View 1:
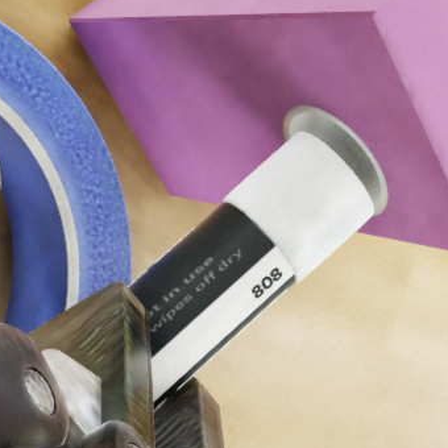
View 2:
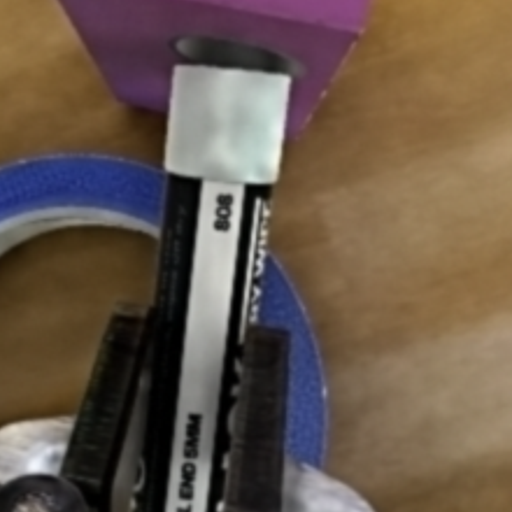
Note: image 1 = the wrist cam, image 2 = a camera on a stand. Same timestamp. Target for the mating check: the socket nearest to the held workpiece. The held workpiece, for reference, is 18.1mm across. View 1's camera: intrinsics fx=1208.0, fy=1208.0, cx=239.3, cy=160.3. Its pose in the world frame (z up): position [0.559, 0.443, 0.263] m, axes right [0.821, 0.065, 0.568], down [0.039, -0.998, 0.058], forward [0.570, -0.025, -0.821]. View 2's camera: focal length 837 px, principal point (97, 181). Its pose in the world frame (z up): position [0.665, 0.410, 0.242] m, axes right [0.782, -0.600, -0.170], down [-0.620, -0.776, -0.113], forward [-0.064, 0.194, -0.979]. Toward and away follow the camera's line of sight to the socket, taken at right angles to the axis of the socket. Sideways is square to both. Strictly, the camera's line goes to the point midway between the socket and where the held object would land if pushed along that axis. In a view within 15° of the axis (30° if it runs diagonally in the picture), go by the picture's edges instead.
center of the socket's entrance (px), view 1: (334, 162)
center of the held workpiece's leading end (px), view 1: (335, 173)
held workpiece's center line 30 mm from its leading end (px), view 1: (198, 297)
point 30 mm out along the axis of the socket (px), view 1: (207, 275)
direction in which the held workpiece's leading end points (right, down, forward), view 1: [0.73, -0.65, 0.21]
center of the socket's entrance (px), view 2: (236, 58)
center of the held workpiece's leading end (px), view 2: (232, 70)
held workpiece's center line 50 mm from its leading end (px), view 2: (197, 375)
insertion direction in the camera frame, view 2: [0.24, -0.97, 0.07]
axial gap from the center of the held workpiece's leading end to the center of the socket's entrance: 2.8 mm
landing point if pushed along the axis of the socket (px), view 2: (236, 53)
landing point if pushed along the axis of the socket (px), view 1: (346, 163)
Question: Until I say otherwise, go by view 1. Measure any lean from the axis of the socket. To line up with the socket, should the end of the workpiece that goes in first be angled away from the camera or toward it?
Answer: away
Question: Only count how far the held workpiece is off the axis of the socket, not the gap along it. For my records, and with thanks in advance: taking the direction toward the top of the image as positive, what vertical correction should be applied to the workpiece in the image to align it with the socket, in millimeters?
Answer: +1.5 mm
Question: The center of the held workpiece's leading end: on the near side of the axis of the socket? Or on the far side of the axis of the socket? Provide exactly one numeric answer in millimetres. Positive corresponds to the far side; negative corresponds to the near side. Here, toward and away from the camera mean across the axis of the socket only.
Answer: -2.9
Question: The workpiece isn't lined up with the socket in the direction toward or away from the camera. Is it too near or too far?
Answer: Too near
